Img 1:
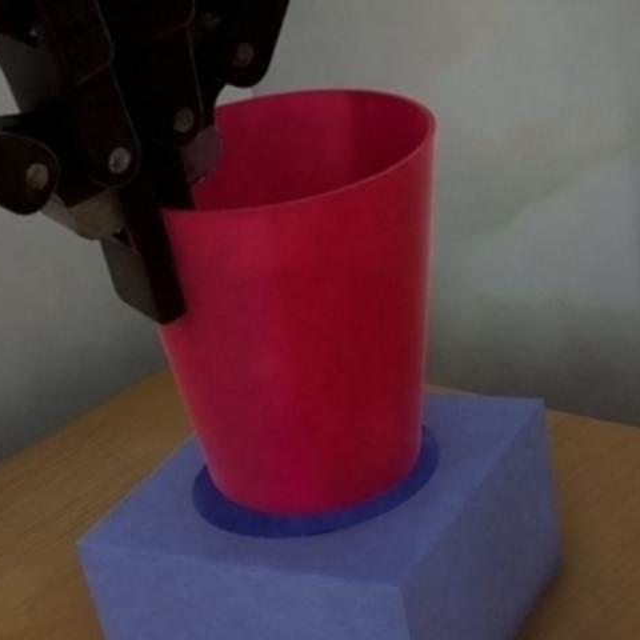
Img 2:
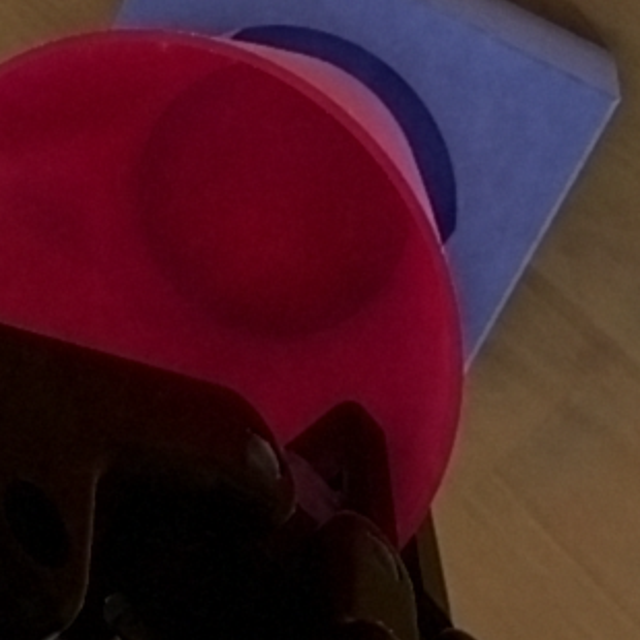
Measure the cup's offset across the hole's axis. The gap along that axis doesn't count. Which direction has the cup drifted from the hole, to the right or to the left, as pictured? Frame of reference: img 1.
It has drifted to the right.

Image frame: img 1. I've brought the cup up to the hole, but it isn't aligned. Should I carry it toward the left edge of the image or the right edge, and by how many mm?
The left edge, 0.9 mm

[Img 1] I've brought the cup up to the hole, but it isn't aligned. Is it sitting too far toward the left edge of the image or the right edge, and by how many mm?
The right edge, 0.9 mm

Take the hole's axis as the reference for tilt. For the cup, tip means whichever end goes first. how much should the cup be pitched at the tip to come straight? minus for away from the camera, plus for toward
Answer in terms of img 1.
+4°

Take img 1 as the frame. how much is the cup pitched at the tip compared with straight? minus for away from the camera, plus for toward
-4°

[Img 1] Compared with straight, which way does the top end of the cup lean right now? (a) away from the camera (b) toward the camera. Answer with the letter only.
b

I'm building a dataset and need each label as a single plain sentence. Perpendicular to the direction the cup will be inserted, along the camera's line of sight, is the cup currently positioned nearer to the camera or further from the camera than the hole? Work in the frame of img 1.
It is positioned further from the camera.

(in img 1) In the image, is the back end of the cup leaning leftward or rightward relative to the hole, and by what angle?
Rightward, 3°

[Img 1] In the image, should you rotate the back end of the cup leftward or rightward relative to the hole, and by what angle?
Leftward, 3°
